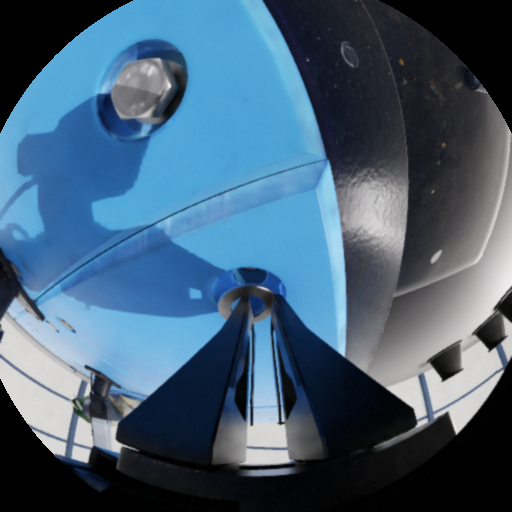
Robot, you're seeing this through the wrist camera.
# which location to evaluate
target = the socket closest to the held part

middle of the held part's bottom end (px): [247, 304]
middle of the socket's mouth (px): [248, 295]
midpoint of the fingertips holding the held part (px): [260, 305]
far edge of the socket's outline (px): [247, 315]
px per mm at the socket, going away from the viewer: 1.2
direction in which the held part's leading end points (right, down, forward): [-0.15, -0.57, 0.81]
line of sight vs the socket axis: 50 degrees
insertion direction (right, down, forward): [0.02, -0.63, 0.78]
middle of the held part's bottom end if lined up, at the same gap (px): [248, 304]
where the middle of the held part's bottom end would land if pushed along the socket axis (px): [247, 294]
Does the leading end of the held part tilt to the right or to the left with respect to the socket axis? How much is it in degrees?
left, 9 degrees
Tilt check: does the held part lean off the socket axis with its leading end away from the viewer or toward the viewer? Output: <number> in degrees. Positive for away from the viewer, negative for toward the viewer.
4
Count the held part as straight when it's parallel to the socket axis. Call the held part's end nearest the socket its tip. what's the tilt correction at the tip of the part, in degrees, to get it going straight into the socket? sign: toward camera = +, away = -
+4°
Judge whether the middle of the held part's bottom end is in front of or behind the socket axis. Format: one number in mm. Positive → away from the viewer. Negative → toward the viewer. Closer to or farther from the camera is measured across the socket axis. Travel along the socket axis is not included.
-0.4
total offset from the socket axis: 0.6 mm
